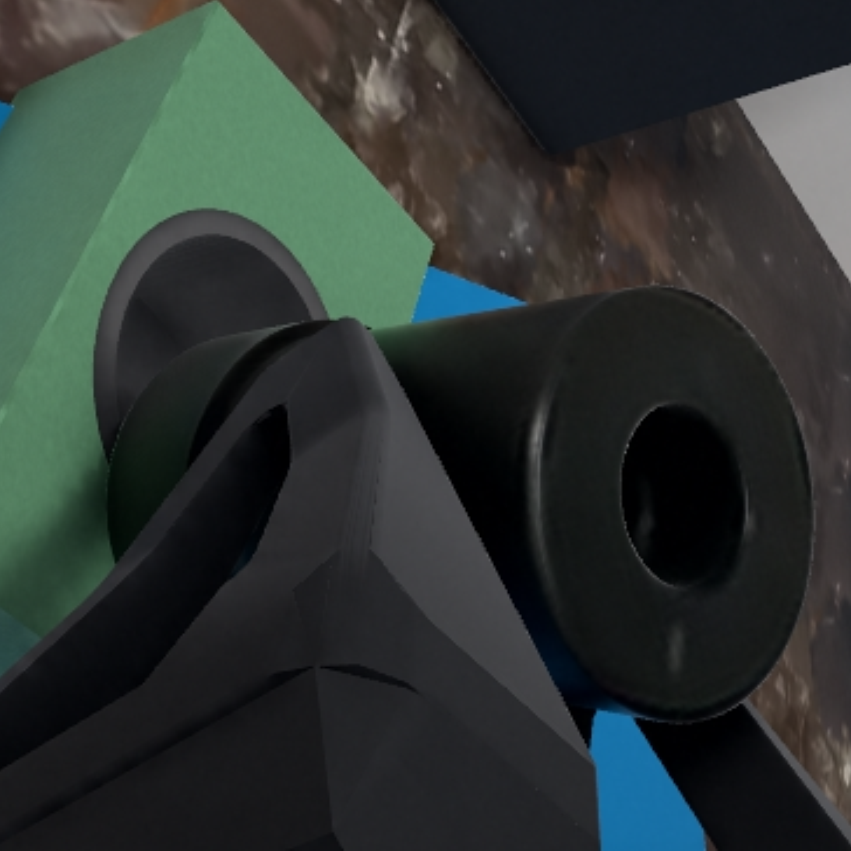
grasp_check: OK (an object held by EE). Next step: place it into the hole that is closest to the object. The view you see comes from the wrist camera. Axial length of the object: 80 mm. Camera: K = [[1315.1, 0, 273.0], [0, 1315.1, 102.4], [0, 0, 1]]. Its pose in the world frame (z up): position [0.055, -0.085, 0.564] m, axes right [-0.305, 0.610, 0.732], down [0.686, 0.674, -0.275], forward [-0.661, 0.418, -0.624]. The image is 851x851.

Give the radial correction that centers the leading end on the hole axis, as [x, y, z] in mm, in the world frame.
[-16.3, -4.2, 0.0]
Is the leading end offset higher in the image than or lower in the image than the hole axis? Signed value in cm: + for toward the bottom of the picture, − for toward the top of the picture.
1.52
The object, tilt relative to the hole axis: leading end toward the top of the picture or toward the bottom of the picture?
Up
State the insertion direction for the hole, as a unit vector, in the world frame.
[0.00, 0.00, -1.00]
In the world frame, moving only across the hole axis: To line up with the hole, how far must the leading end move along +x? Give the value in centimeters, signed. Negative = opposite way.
-1.63
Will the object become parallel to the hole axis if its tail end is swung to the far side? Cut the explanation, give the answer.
Yes
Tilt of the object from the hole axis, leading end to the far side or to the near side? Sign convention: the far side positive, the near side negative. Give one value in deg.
15
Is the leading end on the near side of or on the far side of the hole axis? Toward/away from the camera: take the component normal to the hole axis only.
Near side
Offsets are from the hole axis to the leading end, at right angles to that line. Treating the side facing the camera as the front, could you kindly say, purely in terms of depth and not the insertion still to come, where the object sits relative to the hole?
In front of it
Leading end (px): (242, 491)
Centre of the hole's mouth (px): (231, 384)
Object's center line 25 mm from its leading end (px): (344, 493)
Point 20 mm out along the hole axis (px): (331, 364)
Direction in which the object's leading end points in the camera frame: [-0.54, 0.23, 0.81]
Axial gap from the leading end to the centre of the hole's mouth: 0.60 cm
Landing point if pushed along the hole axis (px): (212, 495)
